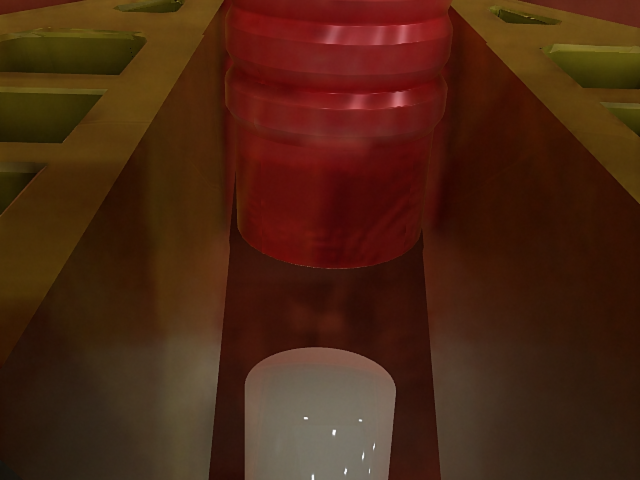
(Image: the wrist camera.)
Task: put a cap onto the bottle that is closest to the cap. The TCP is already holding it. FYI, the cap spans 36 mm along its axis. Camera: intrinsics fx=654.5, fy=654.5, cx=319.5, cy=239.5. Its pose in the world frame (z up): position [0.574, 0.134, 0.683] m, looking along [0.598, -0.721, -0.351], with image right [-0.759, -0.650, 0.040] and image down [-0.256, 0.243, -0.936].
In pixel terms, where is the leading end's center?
(328, 226)
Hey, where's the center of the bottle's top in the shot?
(320, 383)
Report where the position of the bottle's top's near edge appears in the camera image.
(318, 431)
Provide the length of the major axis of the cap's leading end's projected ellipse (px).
183
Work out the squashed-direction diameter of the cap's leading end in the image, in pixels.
83
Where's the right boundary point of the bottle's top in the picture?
(396, 387)
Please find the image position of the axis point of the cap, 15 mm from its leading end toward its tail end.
(335, 96)
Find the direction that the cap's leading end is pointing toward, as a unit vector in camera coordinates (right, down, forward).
[-0.04, 0.88, 0.47]
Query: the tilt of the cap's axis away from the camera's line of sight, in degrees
63
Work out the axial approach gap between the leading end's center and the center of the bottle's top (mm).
20
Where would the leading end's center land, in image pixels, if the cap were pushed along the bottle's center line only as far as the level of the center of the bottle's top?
(321, 376)
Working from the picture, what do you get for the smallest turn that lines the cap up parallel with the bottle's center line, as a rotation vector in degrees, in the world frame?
[6, 5, 0]
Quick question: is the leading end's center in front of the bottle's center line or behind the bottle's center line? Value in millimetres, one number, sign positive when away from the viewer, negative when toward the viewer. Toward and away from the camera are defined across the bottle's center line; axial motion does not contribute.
2
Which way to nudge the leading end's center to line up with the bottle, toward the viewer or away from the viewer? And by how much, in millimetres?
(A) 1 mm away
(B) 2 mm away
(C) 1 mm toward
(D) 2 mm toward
D
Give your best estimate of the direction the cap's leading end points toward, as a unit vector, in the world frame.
[0.08, -0.10, -0.99]
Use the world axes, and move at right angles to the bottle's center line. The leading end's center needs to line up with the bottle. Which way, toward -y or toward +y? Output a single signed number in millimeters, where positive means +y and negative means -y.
1
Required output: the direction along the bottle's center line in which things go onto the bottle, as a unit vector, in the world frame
[0.00, 0.00, -1.00]
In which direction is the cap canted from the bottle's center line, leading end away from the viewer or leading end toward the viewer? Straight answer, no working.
away
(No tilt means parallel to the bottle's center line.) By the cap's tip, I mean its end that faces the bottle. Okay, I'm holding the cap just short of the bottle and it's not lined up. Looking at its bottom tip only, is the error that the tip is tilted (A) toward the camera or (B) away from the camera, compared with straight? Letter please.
B
